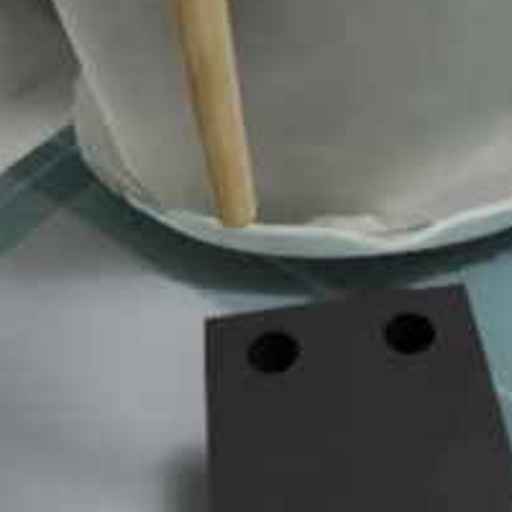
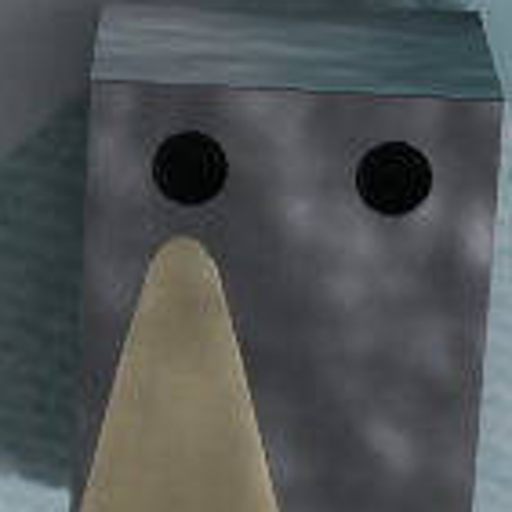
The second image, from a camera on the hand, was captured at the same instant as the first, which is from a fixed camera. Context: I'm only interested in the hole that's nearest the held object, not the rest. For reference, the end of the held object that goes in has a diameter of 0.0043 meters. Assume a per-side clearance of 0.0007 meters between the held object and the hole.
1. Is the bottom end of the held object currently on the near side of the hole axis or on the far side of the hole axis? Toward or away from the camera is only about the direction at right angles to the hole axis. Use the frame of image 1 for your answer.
Near side
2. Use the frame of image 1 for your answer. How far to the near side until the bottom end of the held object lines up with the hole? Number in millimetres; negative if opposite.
-1.5
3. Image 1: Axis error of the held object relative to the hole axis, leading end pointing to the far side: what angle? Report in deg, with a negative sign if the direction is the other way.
-12
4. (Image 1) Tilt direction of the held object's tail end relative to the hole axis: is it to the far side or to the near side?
Far side
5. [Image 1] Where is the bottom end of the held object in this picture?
(238, 223)
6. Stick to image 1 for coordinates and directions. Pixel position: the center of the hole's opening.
(272, 352)
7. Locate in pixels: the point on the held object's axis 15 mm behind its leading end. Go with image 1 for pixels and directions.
(208, 61)
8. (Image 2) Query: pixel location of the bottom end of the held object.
(182, 260)
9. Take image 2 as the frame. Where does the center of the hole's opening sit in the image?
(190, 168)
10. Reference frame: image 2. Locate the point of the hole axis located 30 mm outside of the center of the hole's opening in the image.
(185, 273)
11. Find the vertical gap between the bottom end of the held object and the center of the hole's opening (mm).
20.9 mm
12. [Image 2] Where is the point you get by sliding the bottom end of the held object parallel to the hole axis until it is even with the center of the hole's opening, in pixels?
(185, 188)
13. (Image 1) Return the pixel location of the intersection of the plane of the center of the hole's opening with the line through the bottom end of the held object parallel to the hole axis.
(271, 363)
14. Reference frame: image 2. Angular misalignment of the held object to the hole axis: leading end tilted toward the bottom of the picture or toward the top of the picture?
Down
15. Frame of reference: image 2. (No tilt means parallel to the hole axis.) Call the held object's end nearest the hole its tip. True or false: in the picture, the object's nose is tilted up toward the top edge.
False
